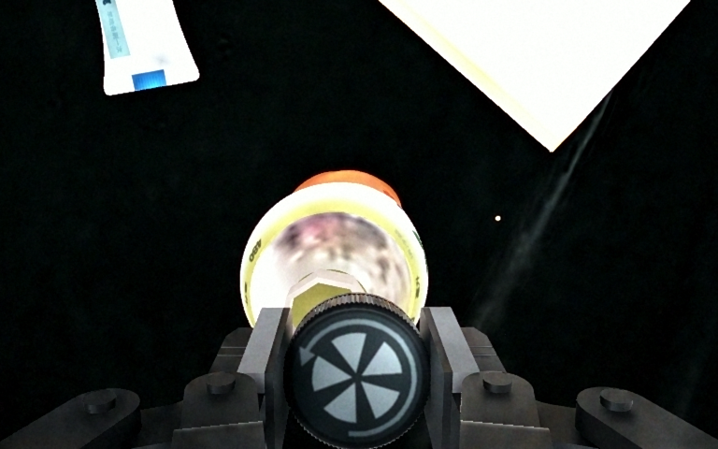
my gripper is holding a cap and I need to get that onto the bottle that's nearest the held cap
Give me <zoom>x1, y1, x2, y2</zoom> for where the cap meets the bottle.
<zoom>210, 209, 450, 449</zoom>
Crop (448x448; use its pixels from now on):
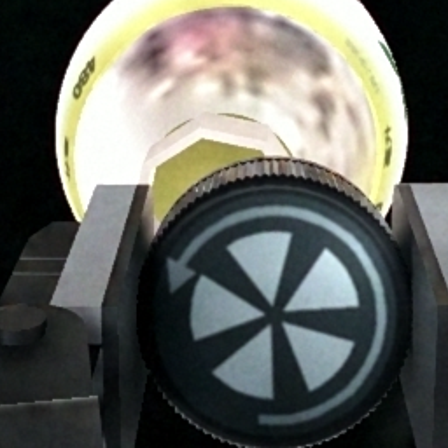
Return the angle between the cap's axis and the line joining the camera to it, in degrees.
12.8°
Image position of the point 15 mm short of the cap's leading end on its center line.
(274, 312)
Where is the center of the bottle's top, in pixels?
(216, 214)
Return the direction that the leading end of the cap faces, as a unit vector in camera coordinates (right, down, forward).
[-0.01, -0.02, 1.00]
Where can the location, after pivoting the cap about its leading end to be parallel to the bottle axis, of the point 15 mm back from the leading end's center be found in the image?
(272, 325)
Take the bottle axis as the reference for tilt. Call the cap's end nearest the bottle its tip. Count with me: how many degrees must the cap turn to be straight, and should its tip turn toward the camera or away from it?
5.7 degrees, toward the camera.
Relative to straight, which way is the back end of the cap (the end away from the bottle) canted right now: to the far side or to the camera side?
Camera side
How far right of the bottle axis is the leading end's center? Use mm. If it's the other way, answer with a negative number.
+8.5
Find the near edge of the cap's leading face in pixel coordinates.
(287, 156)
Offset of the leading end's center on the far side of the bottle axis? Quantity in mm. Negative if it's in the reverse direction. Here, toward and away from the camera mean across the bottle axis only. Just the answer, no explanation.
+0.5
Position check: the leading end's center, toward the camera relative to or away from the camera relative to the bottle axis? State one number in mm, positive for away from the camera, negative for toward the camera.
+0.5
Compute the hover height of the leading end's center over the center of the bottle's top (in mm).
26.3 mm
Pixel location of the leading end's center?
(273, 282)
